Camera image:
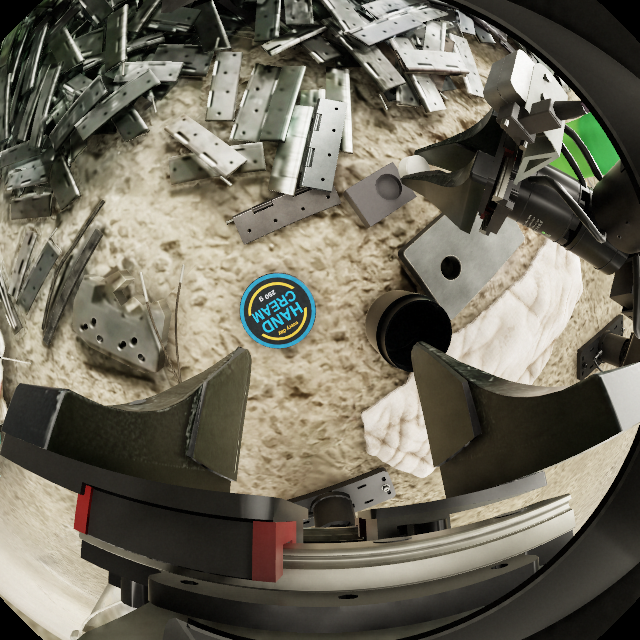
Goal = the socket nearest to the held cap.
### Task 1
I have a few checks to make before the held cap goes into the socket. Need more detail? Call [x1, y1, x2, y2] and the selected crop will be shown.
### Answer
[330, 120, 430, 220]
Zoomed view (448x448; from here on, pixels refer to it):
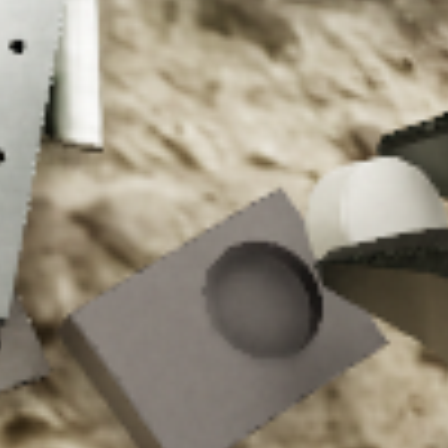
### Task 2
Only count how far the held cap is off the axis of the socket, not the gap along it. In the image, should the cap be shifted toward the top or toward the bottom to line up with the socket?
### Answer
Toward the bottom
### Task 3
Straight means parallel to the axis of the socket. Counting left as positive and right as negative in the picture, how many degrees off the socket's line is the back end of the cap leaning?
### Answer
-14°
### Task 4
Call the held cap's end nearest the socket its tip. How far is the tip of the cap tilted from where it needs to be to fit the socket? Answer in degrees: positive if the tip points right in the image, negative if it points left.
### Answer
-14°
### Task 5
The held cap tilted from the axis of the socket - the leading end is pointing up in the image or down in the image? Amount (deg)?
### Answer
7° up
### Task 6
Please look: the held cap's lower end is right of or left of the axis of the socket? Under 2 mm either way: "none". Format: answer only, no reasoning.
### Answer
right
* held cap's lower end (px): [358, 229]
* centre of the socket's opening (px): [264, 299]
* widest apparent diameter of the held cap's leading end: 128 px
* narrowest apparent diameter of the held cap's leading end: 100 px
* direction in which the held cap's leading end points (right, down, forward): [-0.33, -0.30, 0.90]
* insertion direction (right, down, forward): [-0.09, -0.19, 0.98]
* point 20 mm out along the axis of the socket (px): [289, 279]
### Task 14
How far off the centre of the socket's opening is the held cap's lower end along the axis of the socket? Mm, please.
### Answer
Can't tell exactly at this size: probably 23 to 59 mm. A closer look would help.
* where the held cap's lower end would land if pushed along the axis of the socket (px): [289, 280]
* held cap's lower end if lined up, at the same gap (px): [330, 249]
